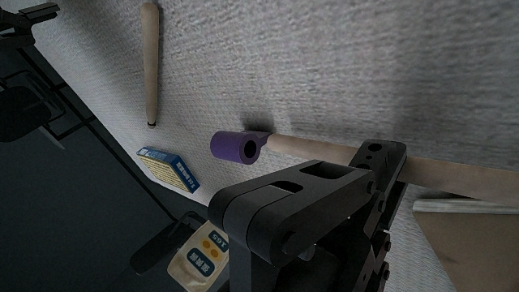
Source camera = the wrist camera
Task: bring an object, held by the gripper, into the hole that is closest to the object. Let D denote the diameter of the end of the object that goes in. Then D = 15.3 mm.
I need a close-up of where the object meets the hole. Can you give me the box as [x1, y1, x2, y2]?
[230, 60, 340, 170]
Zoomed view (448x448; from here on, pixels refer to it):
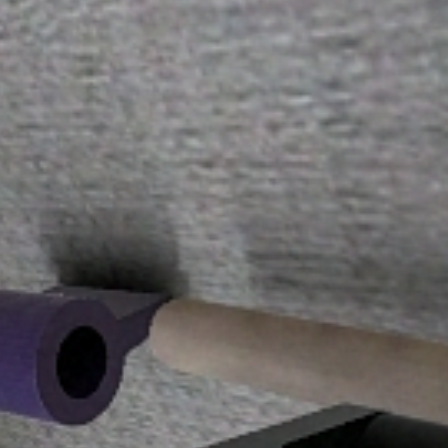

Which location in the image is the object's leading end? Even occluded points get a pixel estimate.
(165, 330)

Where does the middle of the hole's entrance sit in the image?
(82, 362)

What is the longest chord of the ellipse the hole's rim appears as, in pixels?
74 px

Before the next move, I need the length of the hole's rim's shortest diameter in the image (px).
50 px

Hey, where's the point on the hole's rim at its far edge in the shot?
(107, 365)

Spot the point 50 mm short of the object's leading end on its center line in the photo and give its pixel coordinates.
(376, 368)

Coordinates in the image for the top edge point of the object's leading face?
(170, 300)

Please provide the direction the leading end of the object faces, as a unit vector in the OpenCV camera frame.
[-0.69, -0.15, 0.71]

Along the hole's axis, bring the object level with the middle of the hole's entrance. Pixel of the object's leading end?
(96, 322)

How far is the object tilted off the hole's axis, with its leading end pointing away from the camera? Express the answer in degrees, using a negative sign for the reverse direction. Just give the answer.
4

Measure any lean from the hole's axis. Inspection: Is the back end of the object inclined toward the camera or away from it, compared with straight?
The back end is inclined 4° toward the camera.

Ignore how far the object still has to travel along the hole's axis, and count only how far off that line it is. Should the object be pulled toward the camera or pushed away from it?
pulled

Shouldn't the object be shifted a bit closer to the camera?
Yes

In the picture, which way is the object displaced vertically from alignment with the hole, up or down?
Up

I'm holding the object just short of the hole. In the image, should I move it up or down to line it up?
down
